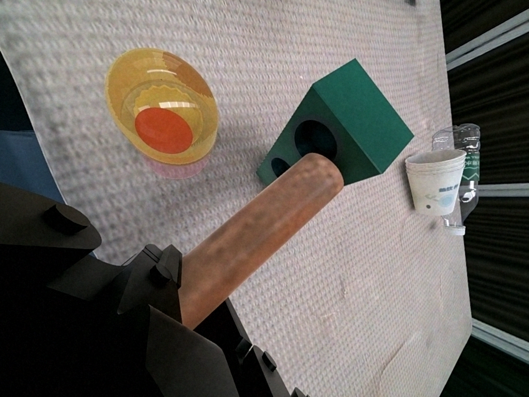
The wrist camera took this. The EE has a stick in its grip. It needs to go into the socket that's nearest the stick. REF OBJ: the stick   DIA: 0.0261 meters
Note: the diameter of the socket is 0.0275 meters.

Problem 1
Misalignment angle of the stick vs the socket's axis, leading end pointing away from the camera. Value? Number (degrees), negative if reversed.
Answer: -9
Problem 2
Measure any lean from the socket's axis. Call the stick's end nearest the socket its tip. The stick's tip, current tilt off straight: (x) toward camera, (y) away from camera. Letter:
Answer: x
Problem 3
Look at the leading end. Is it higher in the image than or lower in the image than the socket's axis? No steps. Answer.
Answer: Lower
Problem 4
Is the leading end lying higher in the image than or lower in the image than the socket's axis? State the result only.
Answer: Lower
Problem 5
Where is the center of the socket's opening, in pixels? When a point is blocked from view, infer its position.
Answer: (313, 145)
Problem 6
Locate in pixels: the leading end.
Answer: (322, 173)
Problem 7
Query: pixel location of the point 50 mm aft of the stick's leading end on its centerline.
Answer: (249, 237)
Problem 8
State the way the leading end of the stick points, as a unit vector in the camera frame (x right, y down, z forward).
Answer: [0.75, -0.64, 0.16]
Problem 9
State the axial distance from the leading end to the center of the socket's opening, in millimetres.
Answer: 9 mm
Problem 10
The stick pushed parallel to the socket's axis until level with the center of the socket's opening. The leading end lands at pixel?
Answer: (332, 163)
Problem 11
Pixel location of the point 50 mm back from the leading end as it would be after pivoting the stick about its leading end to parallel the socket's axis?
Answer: (251, 240)
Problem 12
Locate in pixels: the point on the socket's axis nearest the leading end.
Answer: (302, 154)
